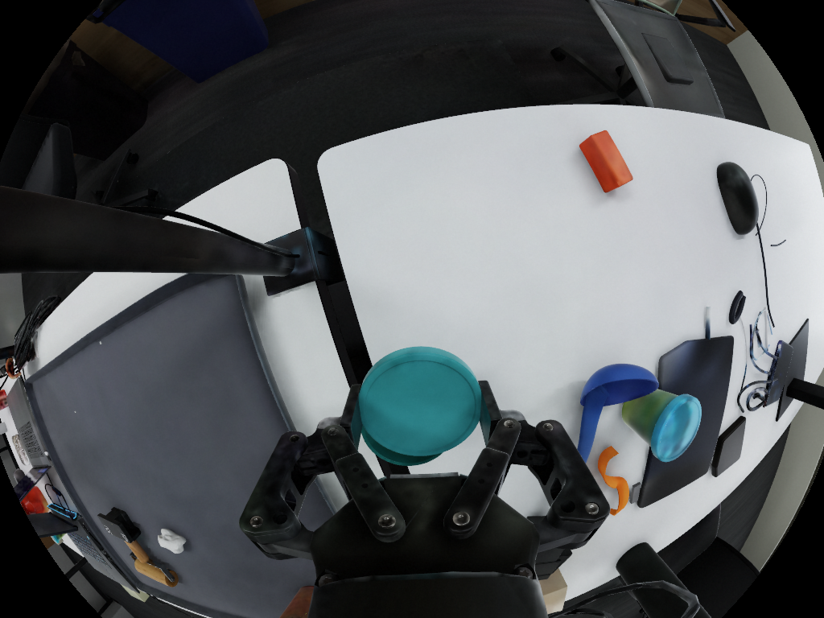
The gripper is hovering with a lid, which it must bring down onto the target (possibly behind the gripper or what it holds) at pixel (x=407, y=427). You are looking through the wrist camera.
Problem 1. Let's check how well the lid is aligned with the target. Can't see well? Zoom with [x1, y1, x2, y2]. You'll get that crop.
[260, 260, 550, 550]
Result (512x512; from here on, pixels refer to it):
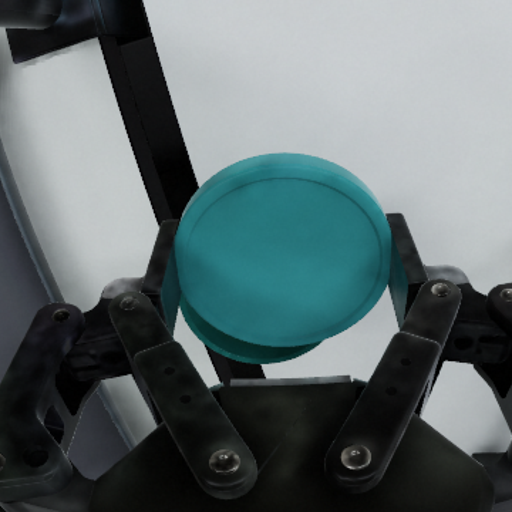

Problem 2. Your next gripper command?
Tilt the lid's back end 10° toward the viewer, pivoting on its leading end. Move the lid 8.1 mm to the left and 28.0 mm away from the viewer. Then slide it straight on.

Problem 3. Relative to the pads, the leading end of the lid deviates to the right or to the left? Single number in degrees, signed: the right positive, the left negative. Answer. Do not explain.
0

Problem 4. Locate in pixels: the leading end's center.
[283, 250]

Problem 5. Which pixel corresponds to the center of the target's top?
[261, 296]

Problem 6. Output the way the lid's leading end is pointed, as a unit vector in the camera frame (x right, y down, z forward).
[0.01, -0.25, 0.97]

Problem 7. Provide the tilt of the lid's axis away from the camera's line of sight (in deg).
32°

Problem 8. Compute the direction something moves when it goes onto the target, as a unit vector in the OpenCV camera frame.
[0.00, -0.08, 1.00]

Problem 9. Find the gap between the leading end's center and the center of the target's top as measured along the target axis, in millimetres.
20.5 mm

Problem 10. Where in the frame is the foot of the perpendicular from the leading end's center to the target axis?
[260, 321]

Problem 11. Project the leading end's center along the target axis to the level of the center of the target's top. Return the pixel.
[282, 230]

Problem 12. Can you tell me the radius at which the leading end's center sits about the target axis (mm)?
29.1 mm
